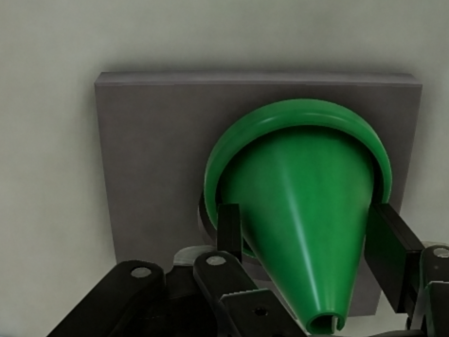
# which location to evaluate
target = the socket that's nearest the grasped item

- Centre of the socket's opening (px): (284, 216)
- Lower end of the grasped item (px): (297, 181)
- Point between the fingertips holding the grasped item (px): (303, 226)
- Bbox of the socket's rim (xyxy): [197, 137, 367, 281]
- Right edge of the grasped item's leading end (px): (385, 160)
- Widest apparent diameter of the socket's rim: 172 px
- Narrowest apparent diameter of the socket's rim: 142 px
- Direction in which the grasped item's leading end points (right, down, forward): [0.00, -0.55, 0.84]
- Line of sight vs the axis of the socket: 35 degrees
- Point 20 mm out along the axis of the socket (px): (290, 245)
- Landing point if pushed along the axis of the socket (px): (294, 172)
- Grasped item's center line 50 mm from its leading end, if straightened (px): (320, 265)

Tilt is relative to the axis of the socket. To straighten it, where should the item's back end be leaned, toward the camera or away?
It should be leaned toward the camera.

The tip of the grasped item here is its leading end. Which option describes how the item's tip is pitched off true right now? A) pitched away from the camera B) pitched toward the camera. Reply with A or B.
B

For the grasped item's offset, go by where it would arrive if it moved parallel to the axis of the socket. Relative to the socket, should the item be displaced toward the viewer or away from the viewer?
Away from the viewer

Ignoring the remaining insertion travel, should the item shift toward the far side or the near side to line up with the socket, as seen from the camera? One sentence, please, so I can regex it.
It should shift toward the far side.

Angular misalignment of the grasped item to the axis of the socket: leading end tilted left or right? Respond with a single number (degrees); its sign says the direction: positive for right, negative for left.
2

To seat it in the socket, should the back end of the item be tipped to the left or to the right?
right

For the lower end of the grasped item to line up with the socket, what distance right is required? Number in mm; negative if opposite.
-8.1

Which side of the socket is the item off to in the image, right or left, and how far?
Right, 8.1 mm
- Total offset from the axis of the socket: 20.5 mm
